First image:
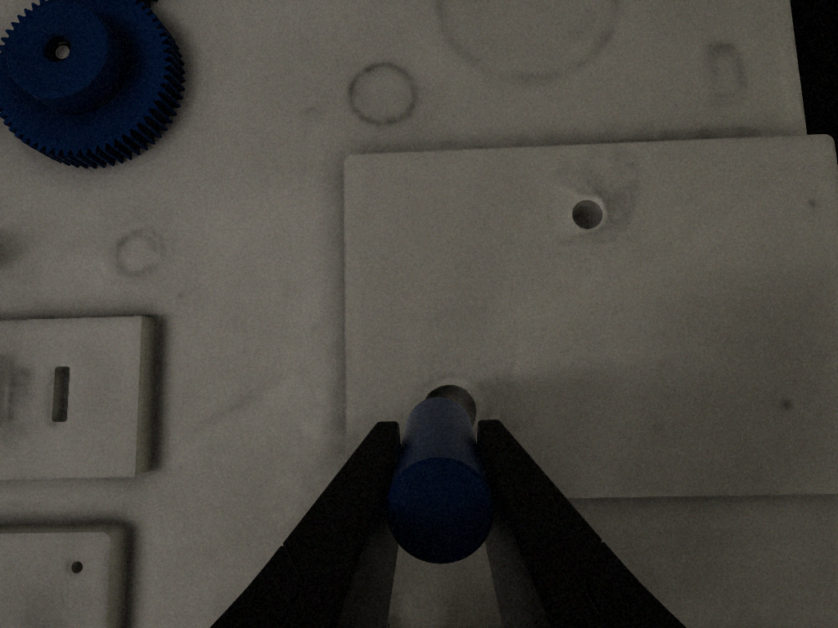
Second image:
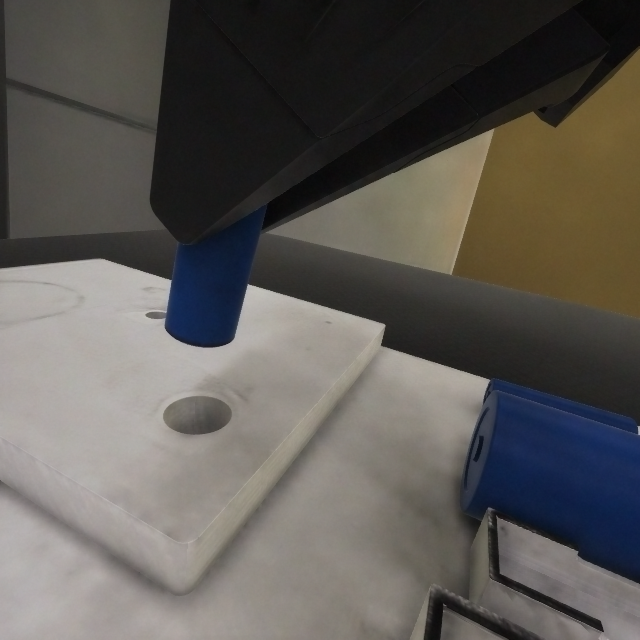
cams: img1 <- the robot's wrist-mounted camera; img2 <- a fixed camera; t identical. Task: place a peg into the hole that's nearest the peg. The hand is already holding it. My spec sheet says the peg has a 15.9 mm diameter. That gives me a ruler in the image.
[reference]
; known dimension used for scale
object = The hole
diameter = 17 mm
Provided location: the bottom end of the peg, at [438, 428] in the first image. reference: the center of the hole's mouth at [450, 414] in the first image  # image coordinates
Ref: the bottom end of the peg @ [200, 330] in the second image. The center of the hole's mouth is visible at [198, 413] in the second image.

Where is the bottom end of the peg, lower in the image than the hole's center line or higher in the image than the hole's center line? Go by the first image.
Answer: Lower

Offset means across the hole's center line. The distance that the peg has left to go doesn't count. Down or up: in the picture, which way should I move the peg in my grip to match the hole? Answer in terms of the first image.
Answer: up

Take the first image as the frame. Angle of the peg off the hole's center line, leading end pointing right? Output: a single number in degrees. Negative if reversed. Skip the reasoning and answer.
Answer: 0

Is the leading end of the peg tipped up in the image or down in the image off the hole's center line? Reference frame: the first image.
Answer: Up

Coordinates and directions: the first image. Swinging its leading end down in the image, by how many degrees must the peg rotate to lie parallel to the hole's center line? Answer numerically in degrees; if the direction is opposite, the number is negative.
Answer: +8
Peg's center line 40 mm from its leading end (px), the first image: [439, 489]
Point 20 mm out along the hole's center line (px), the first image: [451, 420]
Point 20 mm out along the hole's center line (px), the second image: [203, 345]
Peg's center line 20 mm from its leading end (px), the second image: [217, 250]
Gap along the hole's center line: 25.3 mm
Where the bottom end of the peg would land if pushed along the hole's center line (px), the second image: [194, 421]
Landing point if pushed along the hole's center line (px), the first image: [439, 420]

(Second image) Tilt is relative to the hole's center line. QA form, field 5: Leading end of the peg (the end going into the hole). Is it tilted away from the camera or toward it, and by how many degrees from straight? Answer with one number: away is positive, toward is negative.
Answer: 5°

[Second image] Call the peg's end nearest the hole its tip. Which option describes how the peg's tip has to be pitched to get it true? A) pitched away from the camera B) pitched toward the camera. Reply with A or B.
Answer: B

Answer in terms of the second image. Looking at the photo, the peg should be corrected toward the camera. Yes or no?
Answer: No

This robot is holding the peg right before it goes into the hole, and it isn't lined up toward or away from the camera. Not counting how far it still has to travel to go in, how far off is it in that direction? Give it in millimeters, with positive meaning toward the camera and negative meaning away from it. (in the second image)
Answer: +3.5 mm
